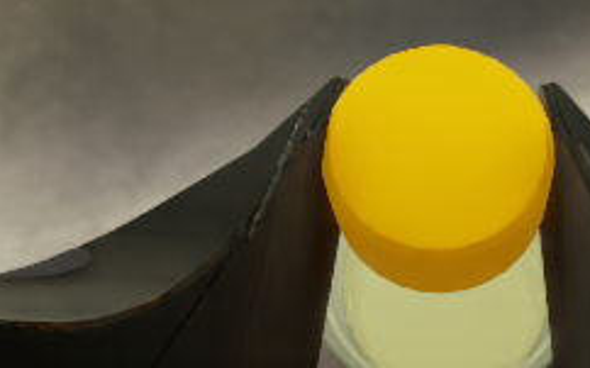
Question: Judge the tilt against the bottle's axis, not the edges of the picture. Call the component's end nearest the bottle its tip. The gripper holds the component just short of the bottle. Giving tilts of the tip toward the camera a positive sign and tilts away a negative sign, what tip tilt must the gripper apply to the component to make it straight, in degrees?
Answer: -6.5°
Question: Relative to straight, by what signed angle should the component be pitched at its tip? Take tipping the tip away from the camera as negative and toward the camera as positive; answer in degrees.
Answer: -6.5°
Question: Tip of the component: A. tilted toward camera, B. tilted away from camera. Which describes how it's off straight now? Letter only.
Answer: A
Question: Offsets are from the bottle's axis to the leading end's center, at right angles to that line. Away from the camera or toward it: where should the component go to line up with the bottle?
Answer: Away from it
